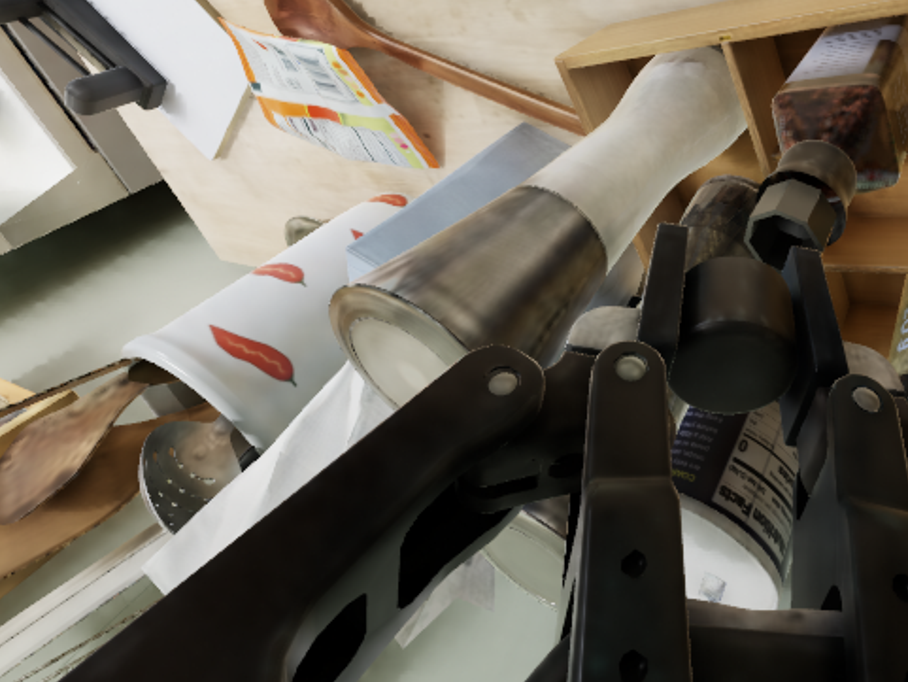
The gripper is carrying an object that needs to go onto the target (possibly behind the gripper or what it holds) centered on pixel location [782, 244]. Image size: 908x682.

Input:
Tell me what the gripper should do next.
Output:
Swing the object's tail end 22 degrees left and 8 degrees away from the camera, pivoting on its leading end. Move the object 5 mm right and 2 mm away from the camera. Then guide it straight on.
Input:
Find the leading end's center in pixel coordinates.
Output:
(731, 301)
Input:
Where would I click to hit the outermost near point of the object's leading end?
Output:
(749, 257)
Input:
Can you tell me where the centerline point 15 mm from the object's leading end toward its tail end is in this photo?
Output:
(731, 358)
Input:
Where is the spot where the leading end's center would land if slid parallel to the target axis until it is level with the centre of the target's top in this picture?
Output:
(768, 231)
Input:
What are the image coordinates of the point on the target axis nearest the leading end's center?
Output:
(747, 315)
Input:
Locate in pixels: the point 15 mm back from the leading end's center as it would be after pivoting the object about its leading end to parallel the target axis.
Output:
(702, 354)
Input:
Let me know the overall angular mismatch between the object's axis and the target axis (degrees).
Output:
23 degrees
